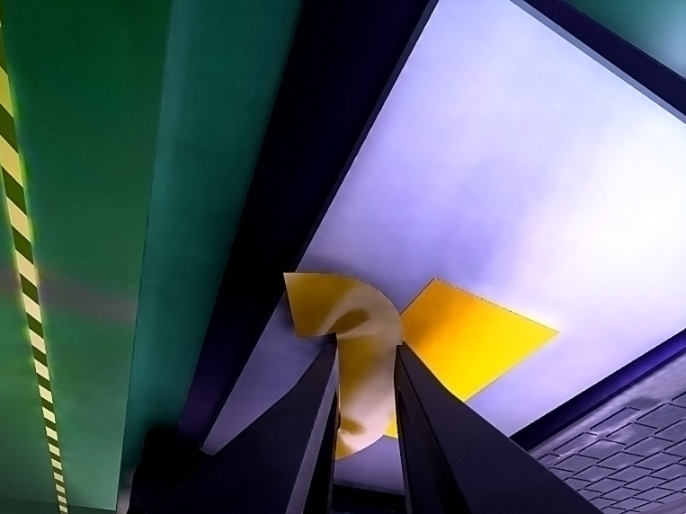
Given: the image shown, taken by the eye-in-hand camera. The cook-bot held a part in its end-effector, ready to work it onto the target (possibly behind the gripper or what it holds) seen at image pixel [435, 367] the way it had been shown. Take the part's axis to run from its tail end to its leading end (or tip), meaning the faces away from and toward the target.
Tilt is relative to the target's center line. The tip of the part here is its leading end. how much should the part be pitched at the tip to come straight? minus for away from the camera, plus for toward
-2°
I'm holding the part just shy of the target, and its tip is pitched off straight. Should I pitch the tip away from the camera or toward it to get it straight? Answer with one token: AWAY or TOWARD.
AWAY
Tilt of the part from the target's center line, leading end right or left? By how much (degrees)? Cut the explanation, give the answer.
Left, 6°
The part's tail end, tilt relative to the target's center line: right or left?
Right
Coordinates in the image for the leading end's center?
(354, 382)
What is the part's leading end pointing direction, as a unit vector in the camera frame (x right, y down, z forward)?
[-0.12, -0.63, 0.77]
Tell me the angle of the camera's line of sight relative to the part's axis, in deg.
59°
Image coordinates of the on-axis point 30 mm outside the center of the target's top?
(458, 460)
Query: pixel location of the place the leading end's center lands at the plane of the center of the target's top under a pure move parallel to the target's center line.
(354, 370)
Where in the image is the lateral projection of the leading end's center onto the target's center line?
(438, 379)
